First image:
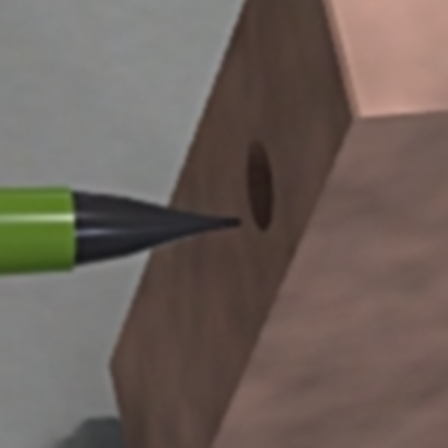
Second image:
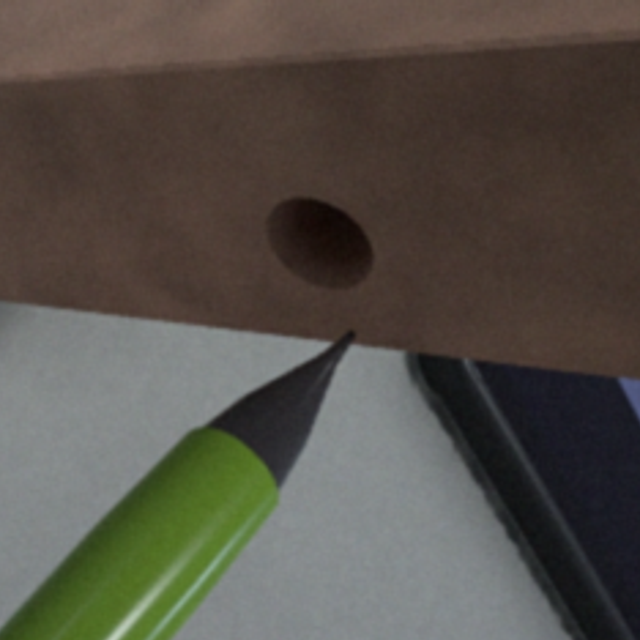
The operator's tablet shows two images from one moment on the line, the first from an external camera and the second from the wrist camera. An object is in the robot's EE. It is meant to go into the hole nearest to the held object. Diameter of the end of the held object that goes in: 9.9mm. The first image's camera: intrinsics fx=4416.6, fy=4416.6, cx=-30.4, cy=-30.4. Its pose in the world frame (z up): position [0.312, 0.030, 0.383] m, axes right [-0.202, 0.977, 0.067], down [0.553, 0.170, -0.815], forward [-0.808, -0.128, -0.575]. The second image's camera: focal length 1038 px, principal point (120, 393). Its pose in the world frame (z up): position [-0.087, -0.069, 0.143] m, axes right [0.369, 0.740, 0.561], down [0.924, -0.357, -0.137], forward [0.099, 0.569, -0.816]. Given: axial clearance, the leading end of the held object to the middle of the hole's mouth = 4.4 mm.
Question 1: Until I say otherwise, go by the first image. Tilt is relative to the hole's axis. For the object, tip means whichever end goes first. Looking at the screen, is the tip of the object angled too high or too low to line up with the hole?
Too low
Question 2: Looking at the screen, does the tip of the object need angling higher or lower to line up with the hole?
Higher
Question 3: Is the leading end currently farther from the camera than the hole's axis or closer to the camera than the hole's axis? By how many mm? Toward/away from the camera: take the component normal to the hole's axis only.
6.2 mm closer
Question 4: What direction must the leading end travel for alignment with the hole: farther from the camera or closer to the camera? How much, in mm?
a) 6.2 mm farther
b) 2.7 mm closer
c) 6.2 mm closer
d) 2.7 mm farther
a
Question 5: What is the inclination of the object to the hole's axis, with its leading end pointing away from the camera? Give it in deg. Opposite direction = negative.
-7.3
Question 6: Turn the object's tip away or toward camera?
away
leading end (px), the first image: (240, 222)
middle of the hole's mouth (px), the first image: (259, 185)
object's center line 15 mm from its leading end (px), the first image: (106, 227)
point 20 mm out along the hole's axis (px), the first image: (88, 199)
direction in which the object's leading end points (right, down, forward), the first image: [1.00, -0.04, 0.09]
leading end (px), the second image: (351, 333)
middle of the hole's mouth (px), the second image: (318, 245)
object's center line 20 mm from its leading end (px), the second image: (223, 479)
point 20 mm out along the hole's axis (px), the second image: (212, 401)
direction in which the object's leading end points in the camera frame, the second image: [0.63, -0.62, 0.48]
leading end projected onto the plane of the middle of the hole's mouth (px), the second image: (371, 301)
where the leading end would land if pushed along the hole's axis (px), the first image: (278, 218)
